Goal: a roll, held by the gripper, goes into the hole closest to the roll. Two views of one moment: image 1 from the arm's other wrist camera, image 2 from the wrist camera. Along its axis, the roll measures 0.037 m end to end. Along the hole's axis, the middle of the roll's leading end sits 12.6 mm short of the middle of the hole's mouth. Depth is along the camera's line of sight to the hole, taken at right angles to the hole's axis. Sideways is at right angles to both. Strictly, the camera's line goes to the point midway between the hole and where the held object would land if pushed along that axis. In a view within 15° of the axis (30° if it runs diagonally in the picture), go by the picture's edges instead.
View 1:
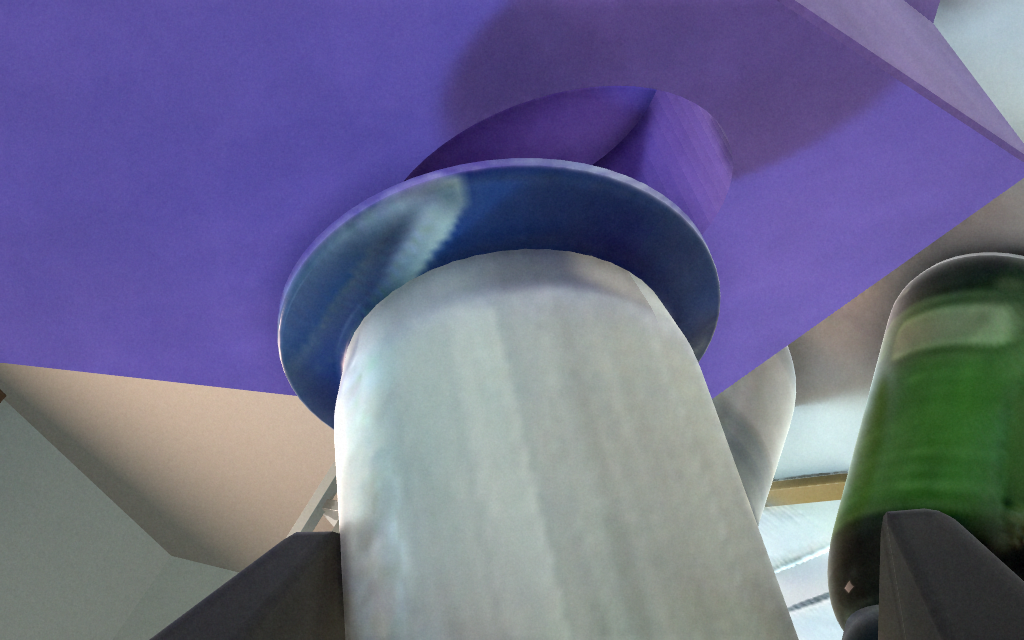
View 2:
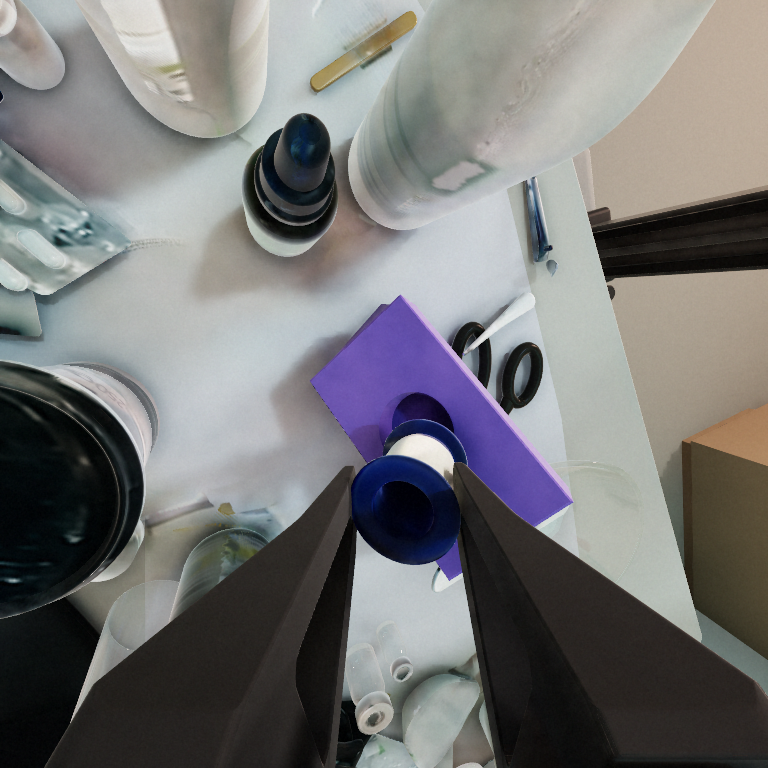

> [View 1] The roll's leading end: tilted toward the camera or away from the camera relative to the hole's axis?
away

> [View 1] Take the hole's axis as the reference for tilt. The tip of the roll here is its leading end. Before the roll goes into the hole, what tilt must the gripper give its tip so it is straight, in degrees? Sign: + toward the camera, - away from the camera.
+10°

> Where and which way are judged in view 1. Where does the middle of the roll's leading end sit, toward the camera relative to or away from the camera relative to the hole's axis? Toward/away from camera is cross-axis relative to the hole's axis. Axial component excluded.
toward

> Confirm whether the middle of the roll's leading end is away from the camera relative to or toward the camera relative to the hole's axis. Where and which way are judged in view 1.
toward

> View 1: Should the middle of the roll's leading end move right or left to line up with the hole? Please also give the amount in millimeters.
6.8 mm right

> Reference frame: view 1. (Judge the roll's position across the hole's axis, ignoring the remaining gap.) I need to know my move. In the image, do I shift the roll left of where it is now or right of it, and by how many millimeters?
Right of it, 6.8 mm

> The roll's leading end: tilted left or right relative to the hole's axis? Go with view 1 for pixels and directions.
right

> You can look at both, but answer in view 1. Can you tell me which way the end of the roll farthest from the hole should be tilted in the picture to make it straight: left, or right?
Right
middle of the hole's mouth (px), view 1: (559, 223)
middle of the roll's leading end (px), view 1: (503, 326)
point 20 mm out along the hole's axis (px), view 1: (645, 430)
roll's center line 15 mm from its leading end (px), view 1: (544, 512)
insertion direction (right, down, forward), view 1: [-0.30, -0.81, 0.50]
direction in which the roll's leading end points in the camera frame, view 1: [-0.17, -0.75, 0.64]
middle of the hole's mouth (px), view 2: (415, 431)
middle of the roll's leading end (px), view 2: (424, 461)
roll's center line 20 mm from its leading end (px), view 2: (413, 484)
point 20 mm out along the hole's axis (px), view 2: (398, 437)
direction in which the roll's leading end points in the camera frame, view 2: [0.27, -0.16, 0.95]
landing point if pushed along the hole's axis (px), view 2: (432, 455)
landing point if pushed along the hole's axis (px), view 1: (455, 191)

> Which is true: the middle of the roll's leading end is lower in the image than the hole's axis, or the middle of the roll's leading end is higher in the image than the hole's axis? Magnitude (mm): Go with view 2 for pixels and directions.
11.2 mm lower

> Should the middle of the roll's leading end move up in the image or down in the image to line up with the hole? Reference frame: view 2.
up
